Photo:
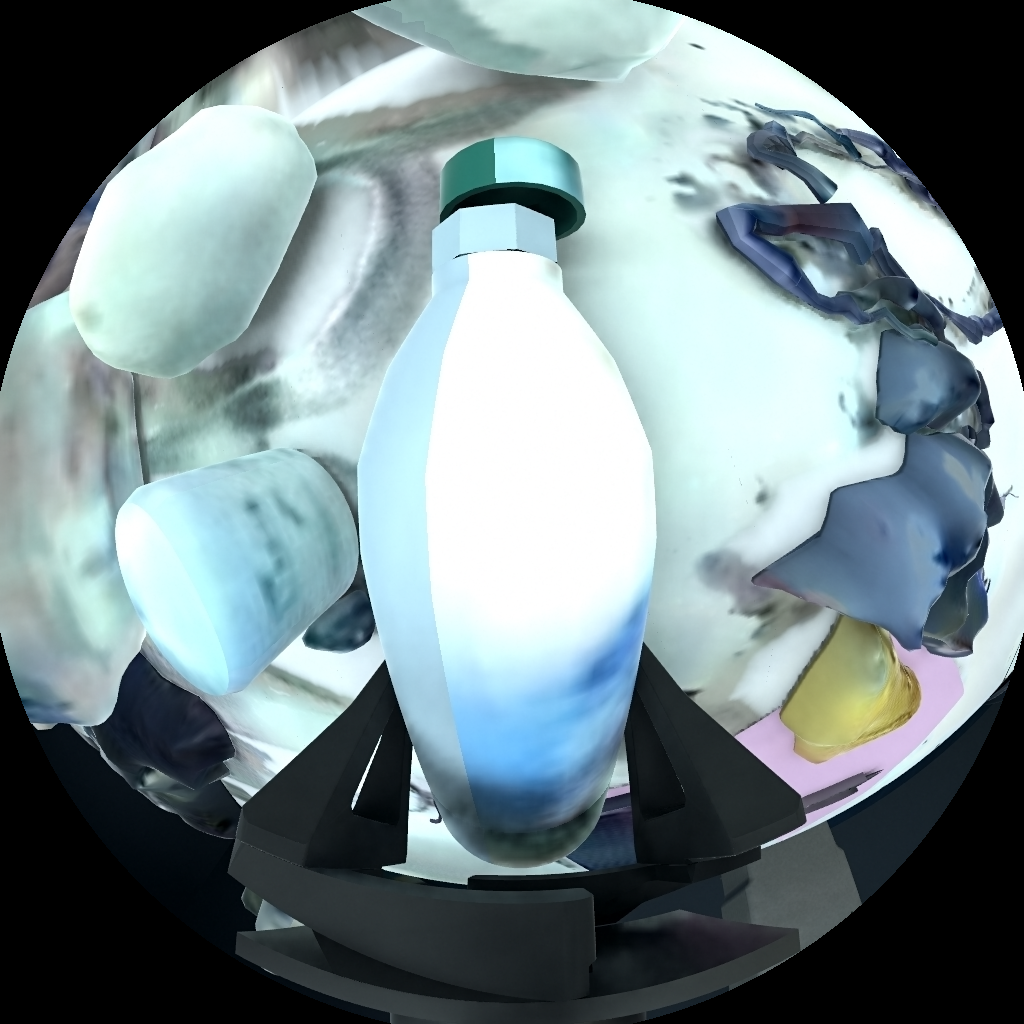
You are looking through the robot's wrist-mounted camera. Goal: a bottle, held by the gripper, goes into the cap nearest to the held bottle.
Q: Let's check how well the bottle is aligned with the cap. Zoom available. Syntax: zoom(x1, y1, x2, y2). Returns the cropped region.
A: zoom(140, 0, 740, 600)
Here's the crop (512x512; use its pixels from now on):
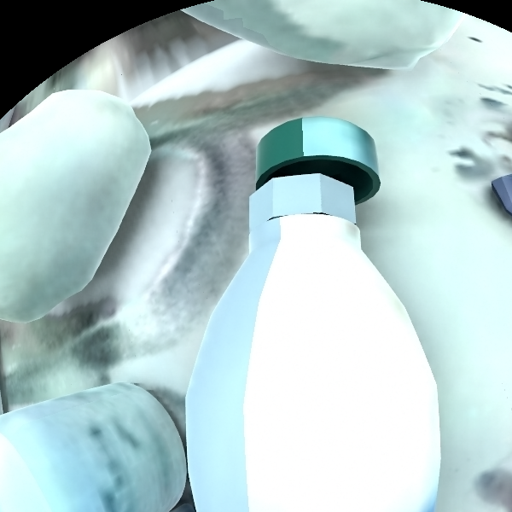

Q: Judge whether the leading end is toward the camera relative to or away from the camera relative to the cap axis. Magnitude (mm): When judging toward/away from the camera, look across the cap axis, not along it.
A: 0 mm

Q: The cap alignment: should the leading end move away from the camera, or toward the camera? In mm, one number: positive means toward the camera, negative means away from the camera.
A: 0

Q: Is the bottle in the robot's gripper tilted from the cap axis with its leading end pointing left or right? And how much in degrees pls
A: 0 deg

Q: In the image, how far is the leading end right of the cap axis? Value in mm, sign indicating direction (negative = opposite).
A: -4

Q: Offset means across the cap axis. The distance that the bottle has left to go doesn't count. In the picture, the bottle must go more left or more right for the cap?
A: More right

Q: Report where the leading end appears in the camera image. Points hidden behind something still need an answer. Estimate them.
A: (302, 198)

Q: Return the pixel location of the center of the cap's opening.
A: (318, 187)

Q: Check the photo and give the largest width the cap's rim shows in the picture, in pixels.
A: 111 px

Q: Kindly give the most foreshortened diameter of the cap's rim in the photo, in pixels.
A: 49 px

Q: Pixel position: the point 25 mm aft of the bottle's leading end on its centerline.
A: (306, 281)

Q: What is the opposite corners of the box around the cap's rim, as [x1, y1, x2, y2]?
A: [262, 159, 373, 208]

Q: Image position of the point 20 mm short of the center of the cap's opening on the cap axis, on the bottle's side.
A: (321, 250)

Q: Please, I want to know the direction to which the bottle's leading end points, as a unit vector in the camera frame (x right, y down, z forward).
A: [-0.04, -0.96, -0.28]

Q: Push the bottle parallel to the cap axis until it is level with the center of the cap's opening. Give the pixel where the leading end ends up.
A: (302, 187)

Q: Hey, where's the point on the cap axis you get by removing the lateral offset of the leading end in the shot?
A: (318, 198)
